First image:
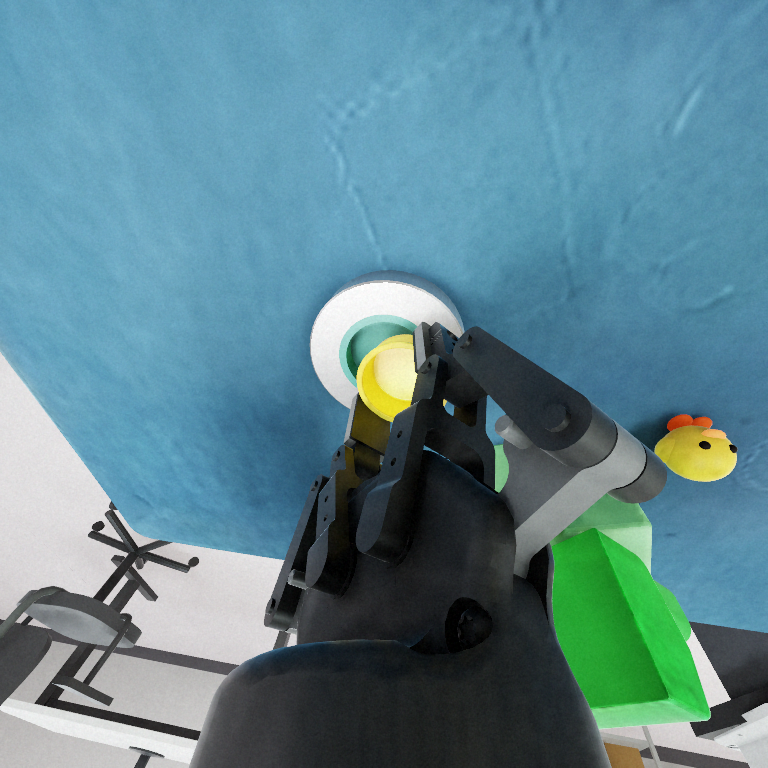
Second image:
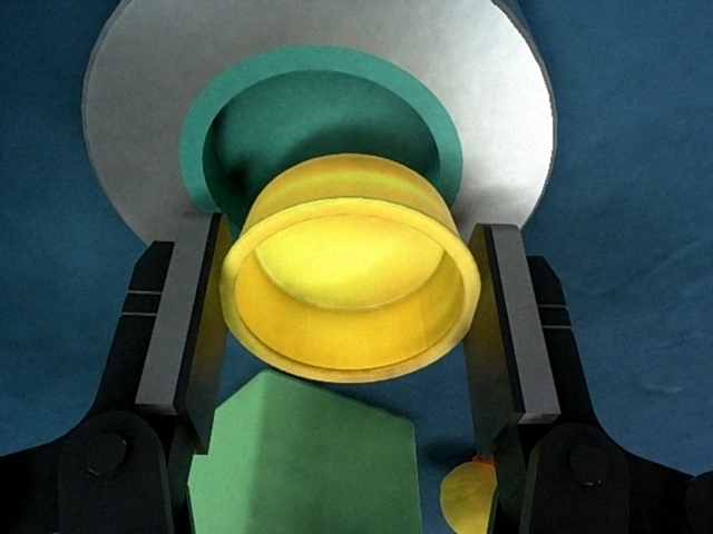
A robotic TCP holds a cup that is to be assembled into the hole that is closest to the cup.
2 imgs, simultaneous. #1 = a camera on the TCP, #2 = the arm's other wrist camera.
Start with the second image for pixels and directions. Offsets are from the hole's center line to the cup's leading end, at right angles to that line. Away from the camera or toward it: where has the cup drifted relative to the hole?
Away from it

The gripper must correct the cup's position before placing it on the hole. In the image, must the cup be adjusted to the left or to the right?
To the left

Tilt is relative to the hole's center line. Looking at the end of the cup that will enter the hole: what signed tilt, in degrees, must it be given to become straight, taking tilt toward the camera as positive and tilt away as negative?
5°

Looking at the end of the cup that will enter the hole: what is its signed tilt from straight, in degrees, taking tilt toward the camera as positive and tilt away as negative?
-5°

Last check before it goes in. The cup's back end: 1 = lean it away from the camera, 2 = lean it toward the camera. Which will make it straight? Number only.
1
